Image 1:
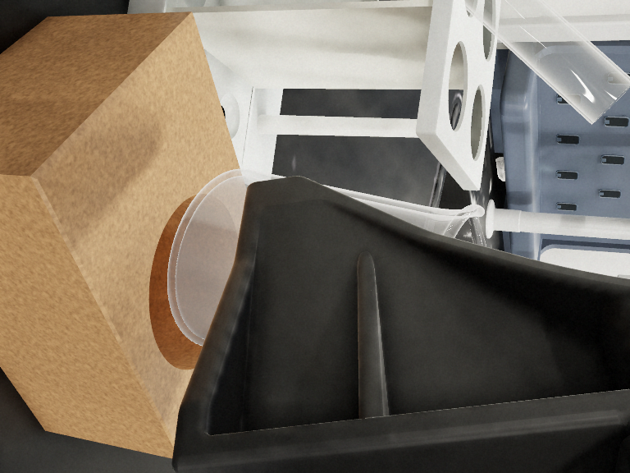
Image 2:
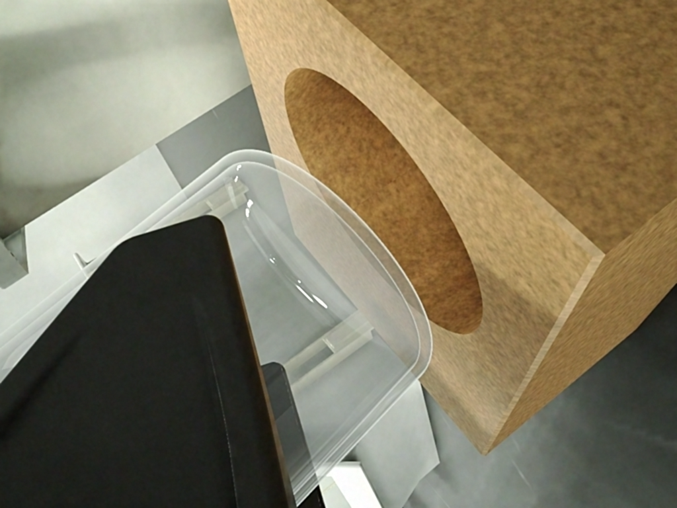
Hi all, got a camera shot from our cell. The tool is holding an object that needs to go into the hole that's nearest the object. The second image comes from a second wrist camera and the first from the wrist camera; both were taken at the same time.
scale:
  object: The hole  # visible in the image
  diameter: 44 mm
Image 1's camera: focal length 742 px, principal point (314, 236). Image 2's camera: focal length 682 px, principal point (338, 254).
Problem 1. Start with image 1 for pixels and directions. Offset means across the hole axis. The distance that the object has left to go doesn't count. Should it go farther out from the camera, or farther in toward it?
Farther out from the camera, 5.1 mm.

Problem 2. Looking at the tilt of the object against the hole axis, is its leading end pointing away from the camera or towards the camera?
away

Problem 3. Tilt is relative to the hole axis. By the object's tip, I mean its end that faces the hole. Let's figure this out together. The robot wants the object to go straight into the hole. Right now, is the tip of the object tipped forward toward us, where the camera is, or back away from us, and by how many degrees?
Back away from us, 4.1 degrees.

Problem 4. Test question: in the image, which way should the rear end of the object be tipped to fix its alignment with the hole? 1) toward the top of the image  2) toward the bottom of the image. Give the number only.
1

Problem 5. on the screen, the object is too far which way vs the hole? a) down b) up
b

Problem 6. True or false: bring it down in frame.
True
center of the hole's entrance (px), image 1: (199, 281)
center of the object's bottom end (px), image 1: (218, 254)
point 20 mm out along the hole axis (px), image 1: (272, 289)
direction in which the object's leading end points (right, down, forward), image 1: [-0.88, -0.21, 0.43]
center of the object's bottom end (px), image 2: (333, 255)
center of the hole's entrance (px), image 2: (375, 208)
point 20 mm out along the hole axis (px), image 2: (259, 289)
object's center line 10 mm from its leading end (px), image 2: (286, 299)
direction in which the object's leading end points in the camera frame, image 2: [0.70, -0.64, 0.32]
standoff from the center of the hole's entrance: 7.1 mm
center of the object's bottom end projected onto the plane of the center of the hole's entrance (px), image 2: (370, 229)
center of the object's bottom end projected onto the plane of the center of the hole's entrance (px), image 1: (192, 252)

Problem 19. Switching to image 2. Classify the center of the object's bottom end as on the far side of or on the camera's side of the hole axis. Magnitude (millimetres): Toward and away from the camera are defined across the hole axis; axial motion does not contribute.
8.3 mm to the far side

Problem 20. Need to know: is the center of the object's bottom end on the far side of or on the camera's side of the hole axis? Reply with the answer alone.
far side
